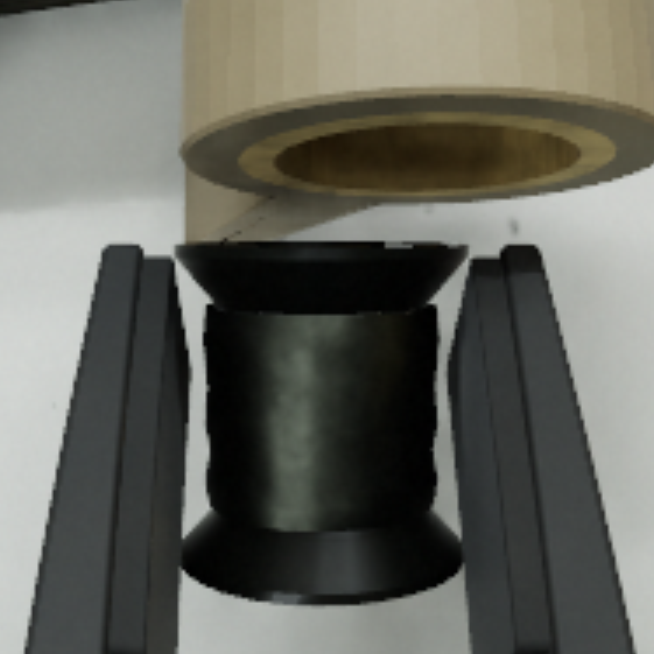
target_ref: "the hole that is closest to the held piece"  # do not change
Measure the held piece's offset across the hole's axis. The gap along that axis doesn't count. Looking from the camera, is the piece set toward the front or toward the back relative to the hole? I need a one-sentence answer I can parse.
It is set toward the back.
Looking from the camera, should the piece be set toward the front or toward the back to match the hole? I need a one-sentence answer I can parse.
It should be set toward the front.
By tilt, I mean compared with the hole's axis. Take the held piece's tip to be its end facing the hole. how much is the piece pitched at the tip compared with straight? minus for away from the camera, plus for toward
+9°
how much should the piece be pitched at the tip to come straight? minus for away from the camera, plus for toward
-9°
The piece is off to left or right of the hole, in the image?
Left
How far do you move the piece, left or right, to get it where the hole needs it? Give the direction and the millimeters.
11.3 mm right
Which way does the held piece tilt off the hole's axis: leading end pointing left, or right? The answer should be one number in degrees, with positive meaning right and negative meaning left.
1
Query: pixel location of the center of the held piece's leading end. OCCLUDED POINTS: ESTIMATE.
(321, 243)
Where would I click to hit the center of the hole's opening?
(427, 162)
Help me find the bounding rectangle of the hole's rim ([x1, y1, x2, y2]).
[274, 123, 580, 191]
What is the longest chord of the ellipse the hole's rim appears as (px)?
307
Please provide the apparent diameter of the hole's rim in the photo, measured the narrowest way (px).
67
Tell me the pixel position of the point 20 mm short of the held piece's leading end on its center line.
(321, 431)
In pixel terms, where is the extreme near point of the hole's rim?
(435, 123)
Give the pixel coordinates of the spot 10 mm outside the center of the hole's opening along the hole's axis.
(430, 258)
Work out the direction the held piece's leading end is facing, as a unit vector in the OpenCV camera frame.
[0.00, -1.00, -0.03]
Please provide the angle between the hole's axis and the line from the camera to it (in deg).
78
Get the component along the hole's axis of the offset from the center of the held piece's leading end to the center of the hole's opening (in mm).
7.8
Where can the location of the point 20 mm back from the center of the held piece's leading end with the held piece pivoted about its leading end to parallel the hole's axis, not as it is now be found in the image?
(324, 435)
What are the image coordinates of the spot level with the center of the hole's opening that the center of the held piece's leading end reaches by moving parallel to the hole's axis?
(320, 171)
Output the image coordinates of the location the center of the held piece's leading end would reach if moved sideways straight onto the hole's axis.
(429, 237)
